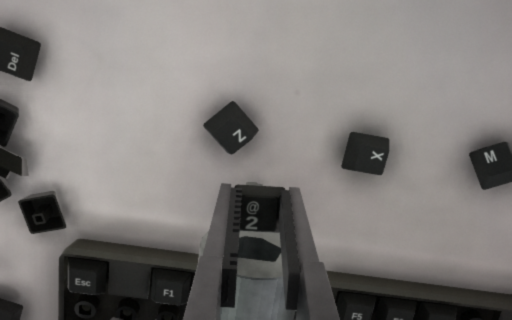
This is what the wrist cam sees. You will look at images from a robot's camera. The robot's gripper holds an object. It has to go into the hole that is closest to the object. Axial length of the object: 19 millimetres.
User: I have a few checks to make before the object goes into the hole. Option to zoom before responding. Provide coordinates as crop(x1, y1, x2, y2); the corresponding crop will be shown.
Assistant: crop(170, 170, 300, 300)
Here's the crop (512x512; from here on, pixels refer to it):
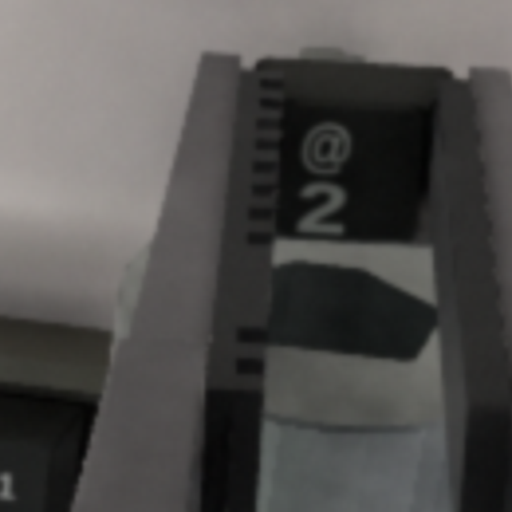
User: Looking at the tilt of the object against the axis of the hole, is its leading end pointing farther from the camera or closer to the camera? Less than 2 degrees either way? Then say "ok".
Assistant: ok
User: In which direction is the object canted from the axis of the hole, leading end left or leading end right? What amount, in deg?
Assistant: 4 degrees right
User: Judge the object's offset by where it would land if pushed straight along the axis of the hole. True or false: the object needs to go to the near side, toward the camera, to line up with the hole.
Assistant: False
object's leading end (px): (342, 249)
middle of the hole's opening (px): (328, 306)
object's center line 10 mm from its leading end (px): (349, 153)
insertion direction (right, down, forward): [-0.14, 0.92, 0.37]
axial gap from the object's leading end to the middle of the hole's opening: 8 mm
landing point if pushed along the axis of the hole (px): (330, 324)
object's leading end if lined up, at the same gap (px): (339, 232)
